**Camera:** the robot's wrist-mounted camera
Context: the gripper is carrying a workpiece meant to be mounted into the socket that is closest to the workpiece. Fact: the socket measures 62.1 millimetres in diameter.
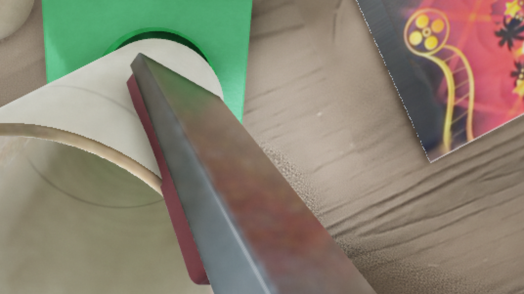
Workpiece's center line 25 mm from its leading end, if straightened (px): [153, 115]
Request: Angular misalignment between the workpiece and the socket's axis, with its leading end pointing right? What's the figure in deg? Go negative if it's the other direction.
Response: +7
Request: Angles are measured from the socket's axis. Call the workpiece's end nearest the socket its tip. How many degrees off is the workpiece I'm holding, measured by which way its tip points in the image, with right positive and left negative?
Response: 7°
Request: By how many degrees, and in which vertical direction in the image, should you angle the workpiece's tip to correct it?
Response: 11° down
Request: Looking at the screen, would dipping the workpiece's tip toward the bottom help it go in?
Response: Yes
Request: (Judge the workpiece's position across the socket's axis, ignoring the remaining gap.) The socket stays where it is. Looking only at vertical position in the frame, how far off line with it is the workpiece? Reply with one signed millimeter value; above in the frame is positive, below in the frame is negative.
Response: -5 mm
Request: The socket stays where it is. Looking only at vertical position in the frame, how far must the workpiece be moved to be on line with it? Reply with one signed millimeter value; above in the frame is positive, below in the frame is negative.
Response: +5 mm
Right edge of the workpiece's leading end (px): [223, 109]
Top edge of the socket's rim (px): [154, 27]
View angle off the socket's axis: 7 degrees
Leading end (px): [157, 106]
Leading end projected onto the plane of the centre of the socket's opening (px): [158, 104]
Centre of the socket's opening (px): [155, 93]
